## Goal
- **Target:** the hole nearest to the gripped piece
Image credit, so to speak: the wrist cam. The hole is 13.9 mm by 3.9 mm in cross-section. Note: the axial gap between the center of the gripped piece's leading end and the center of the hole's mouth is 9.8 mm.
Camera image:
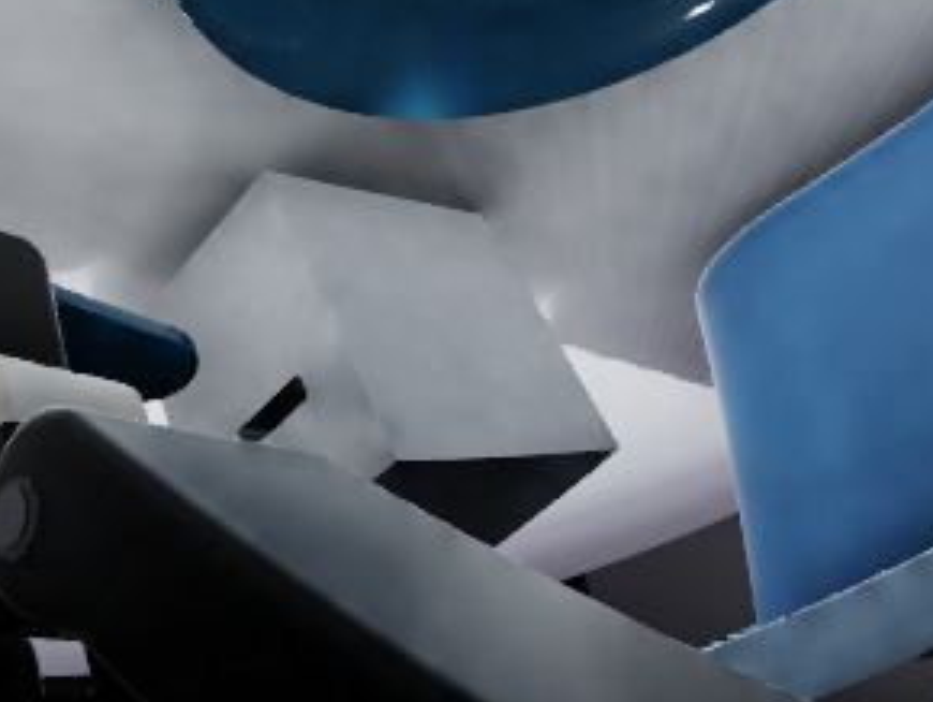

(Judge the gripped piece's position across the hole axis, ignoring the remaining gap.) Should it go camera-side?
Yes.
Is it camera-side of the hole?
No.
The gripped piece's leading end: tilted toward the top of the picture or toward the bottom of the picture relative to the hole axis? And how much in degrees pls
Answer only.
down, 11 degrees
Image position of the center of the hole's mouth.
[271, 414]
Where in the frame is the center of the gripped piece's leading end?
[187, 377]
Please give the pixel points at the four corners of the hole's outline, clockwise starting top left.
[237, 430], [298, 372], [308, 397], [246, 454]
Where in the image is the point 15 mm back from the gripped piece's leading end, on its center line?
[92, 345]
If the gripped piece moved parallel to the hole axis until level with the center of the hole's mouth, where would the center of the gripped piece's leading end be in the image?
[244, 382]
